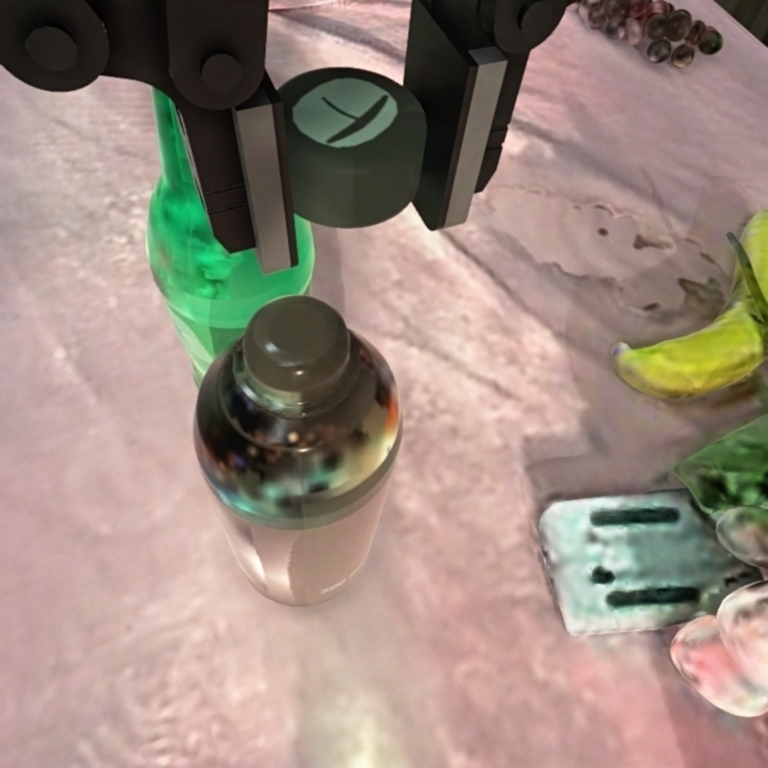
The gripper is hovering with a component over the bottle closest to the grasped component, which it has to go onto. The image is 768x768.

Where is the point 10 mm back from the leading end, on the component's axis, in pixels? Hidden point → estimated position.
(344, 136)
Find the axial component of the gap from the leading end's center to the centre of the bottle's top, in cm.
3.51
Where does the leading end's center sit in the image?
(344, 179)
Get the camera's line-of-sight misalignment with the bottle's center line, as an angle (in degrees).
36
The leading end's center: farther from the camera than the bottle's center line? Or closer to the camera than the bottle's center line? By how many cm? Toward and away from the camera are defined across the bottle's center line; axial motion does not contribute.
1.04 cm farther
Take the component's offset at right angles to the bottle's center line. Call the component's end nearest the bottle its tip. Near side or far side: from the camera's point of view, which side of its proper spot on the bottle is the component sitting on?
Far side
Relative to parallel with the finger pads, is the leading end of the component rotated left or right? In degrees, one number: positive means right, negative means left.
0
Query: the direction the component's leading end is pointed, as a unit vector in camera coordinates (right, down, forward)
[-0.07, 0.50, 0.86]
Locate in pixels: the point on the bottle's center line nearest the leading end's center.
(285, 217)
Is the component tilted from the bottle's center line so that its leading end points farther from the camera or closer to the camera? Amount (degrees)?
1° farther
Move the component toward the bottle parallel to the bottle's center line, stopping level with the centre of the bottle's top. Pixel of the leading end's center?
(342, 291)
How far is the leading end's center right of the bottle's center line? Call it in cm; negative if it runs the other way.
1.15
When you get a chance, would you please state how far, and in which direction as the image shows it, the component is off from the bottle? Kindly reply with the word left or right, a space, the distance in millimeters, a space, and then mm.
right 11.5 mm
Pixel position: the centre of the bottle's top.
(295, 327)
